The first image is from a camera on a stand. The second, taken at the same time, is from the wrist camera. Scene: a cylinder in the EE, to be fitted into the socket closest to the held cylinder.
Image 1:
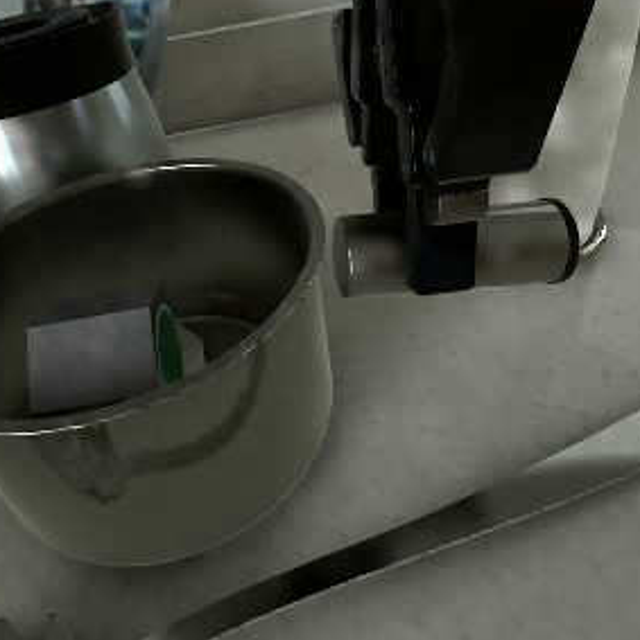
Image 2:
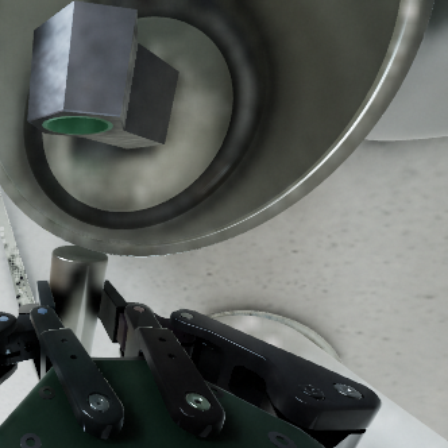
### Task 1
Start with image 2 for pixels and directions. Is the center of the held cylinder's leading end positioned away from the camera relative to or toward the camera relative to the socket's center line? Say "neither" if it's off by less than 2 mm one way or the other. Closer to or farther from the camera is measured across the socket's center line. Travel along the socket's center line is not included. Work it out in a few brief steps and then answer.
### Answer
Image 2: leading end at [80, 252], socket at [76, 126]
Image 1: leading end at [339, 257], socket at [171, 355]
Let g be the gap along the axis, d the offset away from image 2's camera, and s the offset to the right in image 2
s ≈ 10.5 mm
In image 2 it looks 62.2 mm out along the axis: 0.97 g + 0.23 d - 0.01 s = 62.2
In image 1 it looks -25.2 mm across the axis (down is positive): 0.77 d - 0.64 s = -25.2
Solving: g = 69.9 mm, d = -24.0 mm
=> toward

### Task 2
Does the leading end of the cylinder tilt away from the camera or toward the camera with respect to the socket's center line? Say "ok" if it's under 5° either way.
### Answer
toward

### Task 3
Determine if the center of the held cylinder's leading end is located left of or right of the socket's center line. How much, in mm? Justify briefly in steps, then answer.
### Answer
Leading end at [80, 252], socket at [76, 126]
Gap along the axis ≈ 69.9 mm
Pushed straight in, it lands at [98, 113]
Its miss has a component of 19.9 px right
Scale that way ≈ 1.9 px/mm
Offset = 19.9 / 1.9 = 10.5 mm
=> right, 10.5 mm
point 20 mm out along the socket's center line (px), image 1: [222, 346]
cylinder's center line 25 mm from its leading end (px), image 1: [405, 252]
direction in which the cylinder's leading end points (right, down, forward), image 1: [-1.00, 0.08, -0.02]
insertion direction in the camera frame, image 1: [-0.98, 0.18, 0.04]
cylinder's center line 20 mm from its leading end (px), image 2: [75, 284]
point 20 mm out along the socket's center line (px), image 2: [72, 162]
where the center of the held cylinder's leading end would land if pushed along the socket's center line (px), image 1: [157, 289]
